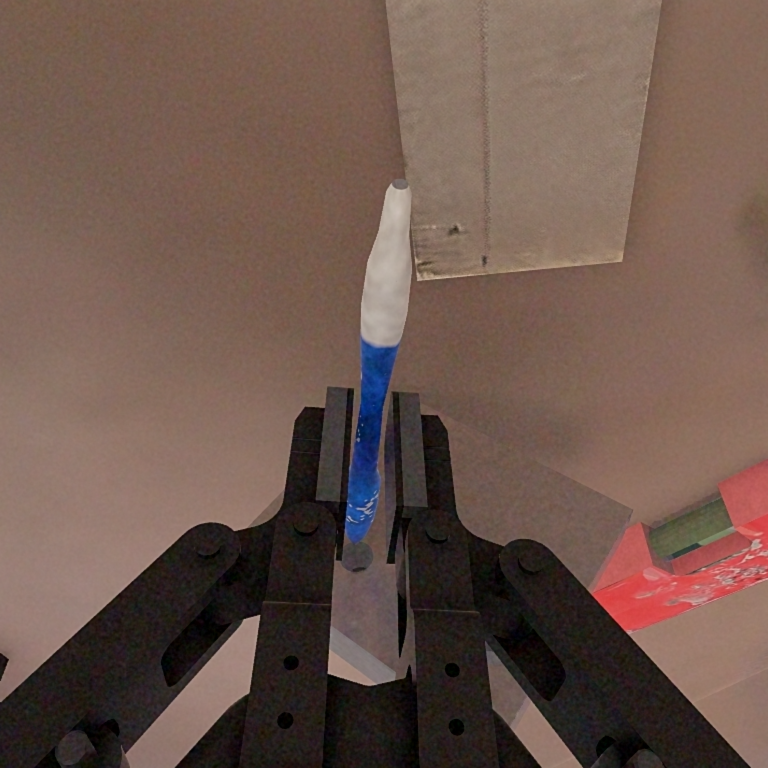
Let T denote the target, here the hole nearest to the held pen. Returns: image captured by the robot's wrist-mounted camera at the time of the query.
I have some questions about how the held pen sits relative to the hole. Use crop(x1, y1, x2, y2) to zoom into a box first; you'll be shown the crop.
crop(270, 480, 410, 620)
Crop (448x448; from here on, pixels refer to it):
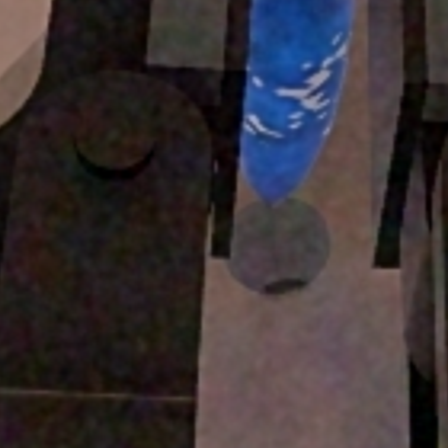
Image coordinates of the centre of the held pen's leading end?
x=269, y=201
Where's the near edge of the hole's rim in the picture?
x=284, y=294
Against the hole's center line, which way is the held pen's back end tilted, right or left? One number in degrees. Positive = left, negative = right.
-7
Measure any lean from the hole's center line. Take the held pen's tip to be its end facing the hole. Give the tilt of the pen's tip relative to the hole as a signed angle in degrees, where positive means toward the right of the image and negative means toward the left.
-7°
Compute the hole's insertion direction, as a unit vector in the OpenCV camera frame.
[0.05, 0.69, 0.73]
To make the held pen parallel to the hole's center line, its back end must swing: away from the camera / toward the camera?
away
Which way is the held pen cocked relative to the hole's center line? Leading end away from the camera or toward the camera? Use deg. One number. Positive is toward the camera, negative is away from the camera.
-9
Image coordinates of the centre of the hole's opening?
x=276, y=244
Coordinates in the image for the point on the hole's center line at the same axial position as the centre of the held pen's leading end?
x=270, y=208
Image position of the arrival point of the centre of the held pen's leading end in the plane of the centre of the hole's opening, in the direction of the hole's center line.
x=275, y=237
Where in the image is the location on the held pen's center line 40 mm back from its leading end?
x=293, y=27
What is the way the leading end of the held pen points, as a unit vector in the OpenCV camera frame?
[-0.09, 0.59, 0.81]
